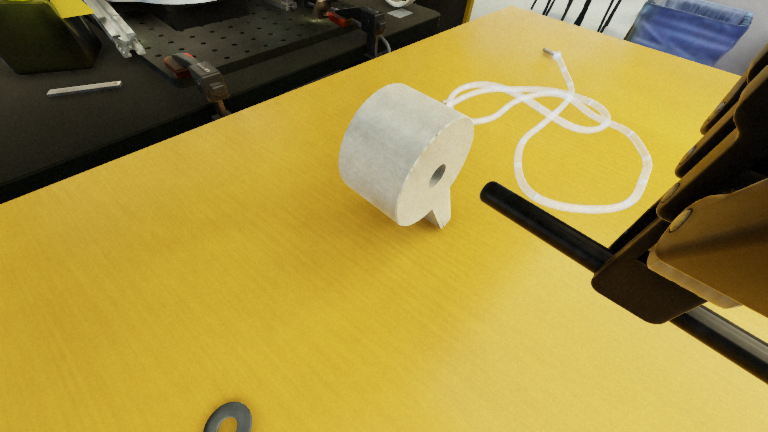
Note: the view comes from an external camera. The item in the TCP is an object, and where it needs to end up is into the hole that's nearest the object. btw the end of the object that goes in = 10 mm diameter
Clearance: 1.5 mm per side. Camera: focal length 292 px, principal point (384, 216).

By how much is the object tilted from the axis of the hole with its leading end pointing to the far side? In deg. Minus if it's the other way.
+0.6
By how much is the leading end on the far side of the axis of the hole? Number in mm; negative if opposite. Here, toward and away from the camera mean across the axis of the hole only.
-6.1
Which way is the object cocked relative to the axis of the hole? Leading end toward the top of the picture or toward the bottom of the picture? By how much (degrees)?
Up, 0.6°
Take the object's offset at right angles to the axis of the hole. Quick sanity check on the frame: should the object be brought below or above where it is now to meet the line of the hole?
Below
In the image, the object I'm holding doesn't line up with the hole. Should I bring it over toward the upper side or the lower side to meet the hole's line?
lower
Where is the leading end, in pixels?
(483, 188)
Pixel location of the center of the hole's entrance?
(437, 176)
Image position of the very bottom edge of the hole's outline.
(429, 187)
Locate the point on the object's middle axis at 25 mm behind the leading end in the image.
(538, 222)
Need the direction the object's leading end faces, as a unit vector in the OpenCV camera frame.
[-0.72, -0.57, 0.40]
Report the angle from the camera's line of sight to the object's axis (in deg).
78.8°
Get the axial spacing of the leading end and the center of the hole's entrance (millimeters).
22.6 mm
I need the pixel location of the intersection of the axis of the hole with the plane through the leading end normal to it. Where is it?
(477, 201)
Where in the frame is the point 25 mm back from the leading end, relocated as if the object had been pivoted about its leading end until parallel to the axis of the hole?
(539, 222)
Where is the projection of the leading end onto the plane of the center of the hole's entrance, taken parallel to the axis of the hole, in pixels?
(440, 162)
